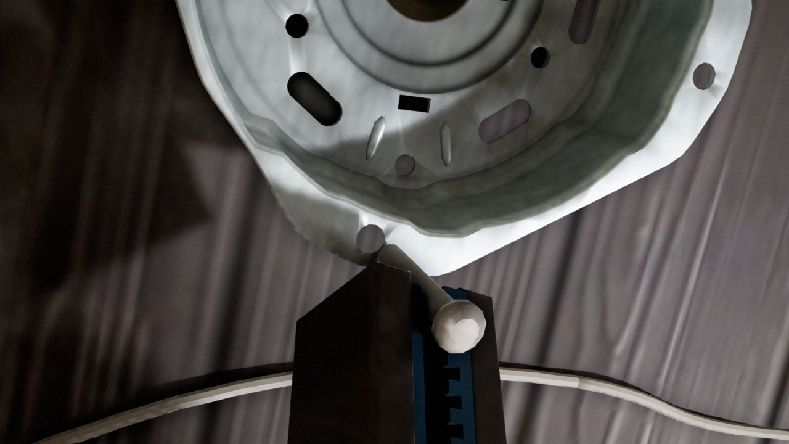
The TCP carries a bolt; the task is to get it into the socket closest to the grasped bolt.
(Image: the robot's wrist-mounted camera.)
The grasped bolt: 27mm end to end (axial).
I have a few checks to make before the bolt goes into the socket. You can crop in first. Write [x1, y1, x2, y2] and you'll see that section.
[310, 200, 480, 370]
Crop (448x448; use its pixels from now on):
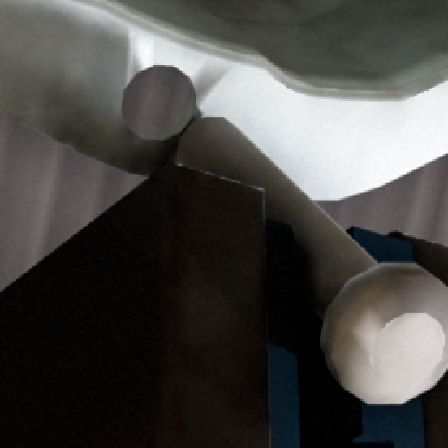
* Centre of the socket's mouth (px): [158, 102]
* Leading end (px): [205, 144]
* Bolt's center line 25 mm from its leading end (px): [386, 328]
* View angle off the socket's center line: 24 degrees
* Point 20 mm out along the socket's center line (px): [278, 198]
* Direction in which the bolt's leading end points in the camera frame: [-0.37, -0.34, 0.86]
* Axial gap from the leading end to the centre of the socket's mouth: 1.7 mm
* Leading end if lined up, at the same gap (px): [167, 109]
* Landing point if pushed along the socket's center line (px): [196, 137]
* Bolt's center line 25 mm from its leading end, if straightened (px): [369, 276]

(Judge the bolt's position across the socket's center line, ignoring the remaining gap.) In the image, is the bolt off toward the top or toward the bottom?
Bottom

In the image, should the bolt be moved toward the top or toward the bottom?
Top

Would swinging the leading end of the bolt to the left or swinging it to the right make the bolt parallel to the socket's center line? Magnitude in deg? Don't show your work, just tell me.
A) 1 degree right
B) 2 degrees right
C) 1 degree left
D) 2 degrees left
B

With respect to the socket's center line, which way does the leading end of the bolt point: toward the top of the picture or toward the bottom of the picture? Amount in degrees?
Up, 7 degrees

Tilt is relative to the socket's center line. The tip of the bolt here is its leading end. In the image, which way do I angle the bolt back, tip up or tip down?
Tip down
